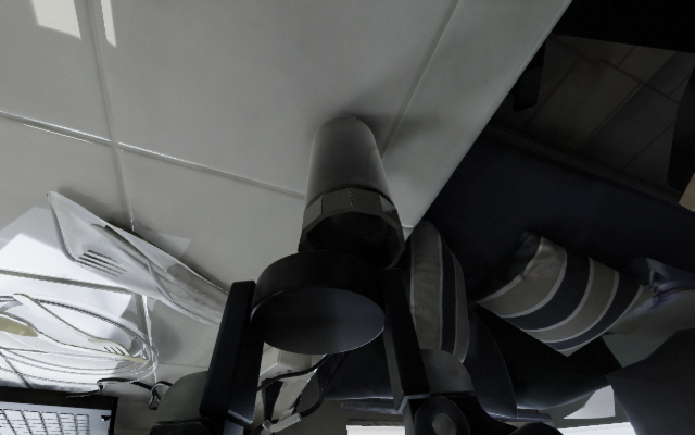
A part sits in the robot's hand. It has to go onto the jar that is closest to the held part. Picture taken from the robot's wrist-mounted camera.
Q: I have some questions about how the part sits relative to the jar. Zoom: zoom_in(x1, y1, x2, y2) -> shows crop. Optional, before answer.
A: zoom_in(160, 120, 420, 380)
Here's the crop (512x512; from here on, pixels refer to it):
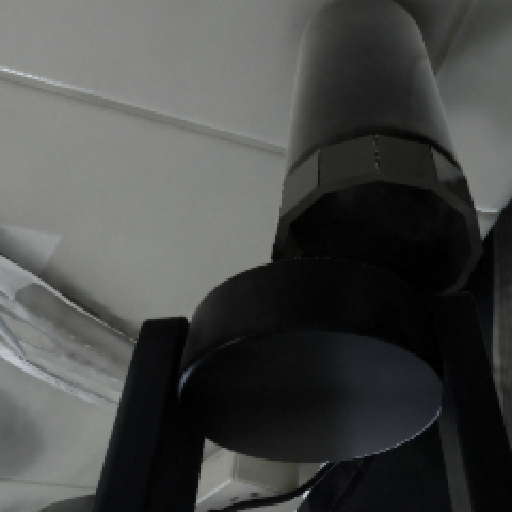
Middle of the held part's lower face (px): (316, 339)
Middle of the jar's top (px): (378, 256)
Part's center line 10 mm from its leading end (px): (315, 390)
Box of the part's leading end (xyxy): [189, 256, 437, 401]
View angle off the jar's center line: 46.2°
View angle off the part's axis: 56.1°
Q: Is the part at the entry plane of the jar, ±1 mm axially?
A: No
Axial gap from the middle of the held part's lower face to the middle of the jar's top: 9.7 mm
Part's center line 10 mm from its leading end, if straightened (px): (314, 389)
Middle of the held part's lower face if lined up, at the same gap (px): (381, 297)
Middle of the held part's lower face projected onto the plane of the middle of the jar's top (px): (317, 298)
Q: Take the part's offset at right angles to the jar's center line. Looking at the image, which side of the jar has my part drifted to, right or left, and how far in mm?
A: Left, 11.8 mm
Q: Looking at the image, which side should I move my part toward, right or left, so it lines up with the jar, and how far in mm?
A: Right, 11.8 mm
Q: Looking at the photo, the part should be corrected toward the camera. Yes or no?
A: Yes
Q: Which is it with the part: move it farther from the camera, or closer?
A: Move it closer to the camera, 11.6 mm.
